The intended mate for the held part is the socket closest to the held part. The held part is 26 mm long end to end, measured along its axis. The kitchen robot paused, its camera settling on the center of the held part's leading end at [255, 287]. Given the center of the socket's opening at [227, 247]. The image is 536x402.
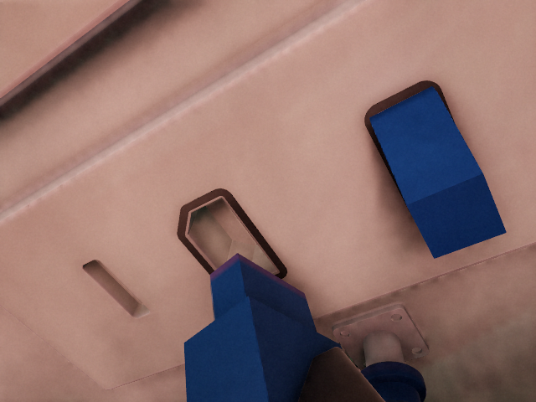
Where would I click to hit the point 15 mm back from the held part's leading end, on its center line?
[274, 375]
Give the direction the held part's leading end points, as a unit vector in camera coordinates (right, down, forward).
[-0.19, -0.63, 0.75]
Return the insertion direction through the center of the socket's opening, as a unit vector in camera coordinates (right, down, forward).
[0.08, -0.54, 0.84]
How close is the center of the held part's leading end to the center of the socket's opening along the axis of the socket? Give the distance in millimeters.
10.2 mm
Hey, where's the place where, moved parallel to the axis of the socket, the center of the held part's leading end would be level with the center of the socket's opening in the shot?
[261, 248]
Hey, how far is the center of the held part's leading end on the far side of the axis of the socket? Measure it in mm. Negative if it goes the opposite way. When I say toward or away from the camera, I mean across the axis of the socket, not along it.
-1.3
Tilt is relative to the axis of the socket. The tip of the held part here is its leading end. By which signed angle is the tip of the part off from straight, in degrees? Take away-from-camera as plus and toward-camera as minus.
-4.7°
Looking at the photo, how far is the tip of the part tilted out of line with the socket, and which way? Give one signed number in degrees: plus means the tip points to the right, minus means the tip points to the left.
-17.0°
